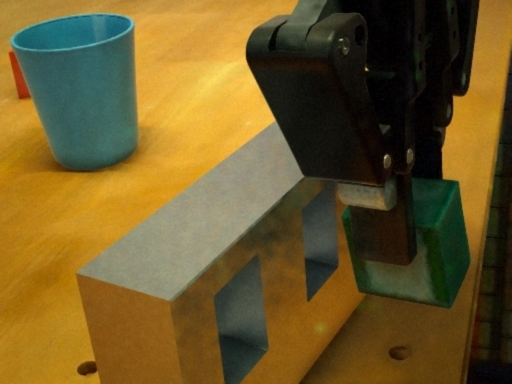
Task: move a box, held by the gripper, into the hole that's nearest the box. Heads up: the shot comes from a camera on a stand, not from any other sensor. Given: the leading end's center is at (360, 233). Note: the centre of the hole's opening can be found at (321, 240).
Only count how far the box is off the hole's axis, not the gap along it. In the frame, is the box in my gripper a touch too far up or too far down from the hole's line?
up
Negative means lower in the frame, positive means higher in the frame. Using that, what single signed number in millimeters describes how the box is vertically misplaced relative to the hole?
+6.1 mm
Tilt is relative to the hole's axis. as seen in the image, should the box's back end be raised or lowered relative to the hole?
it should be lowered.
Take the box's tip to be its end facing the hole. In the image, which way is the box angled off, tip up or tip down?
Tip down
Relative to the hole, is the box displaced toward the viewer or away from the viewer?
Away from the viewer
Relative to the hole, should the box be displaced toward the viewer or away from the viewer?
Toward the viewer
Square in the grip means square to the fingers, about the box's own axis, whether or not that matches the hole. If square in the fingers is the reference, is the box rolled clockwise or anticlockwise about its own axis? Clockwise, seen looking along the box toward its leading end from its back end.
Anticlockwise
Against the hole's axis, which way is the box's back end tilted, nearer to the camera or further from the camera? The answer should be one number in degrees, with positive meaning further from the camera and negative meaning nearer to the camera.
-1.8
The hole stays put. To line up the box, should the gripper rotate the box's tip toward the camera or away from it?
Rotate the tip 1.8° toward the camera.
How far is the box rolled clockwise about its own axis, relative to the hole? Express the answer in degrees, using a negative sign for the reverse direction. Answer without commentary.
-12.2
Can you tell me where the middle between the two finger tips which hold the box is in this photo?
(402, 238)
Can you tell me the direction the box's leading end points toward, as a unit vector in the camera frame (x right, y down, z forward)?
[-0.86, -0.10, 0.51]
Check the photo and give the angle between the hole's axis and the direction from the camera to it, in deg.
66.3
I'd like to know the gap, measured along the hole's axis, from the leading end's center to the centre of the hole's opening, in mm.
11.8
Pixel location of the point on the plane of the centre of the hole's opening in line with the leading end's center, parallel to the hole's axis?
(333, 227)
